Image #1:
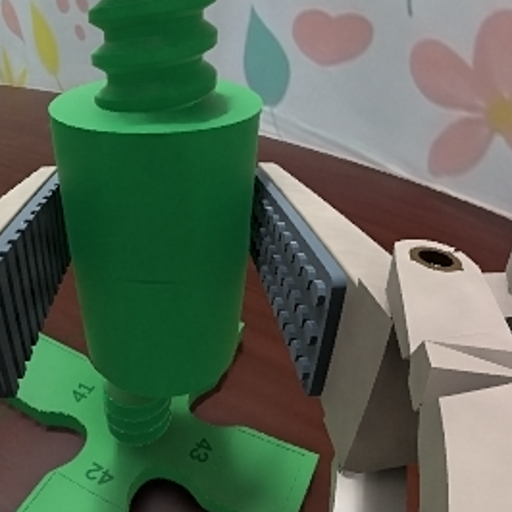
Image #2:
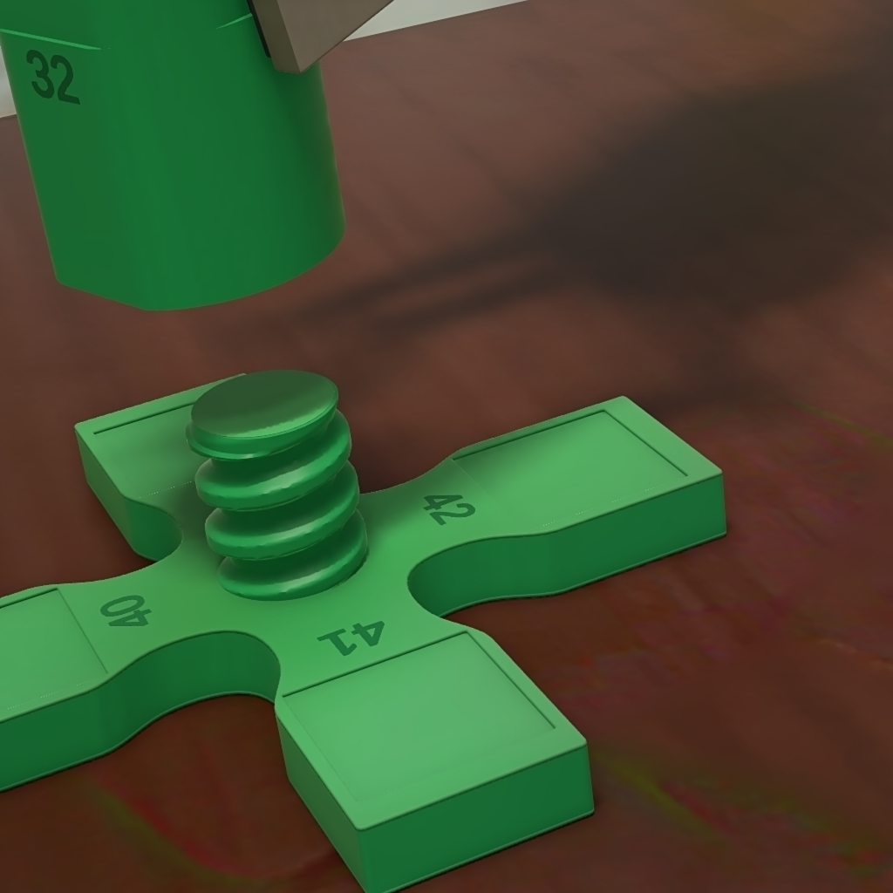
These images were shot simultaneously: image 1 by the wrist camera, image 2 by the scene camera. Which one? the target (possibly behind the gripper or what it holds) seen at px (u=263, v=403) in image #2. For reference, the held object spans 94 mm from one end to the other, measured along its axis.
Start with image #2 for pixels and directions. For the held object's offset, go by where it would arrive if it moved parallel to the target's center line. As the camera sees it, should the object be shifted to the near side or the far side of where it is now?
the near side
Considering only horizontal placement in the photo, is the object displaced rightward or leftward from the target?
It's displaced leftward.
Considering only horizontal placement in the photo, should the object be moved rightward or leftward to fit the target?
It should be moved rightward.
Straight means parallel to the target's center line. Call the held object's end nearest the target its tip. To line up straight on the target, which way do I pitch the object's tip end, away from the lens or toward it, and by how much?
Toward the lens, 1.7°
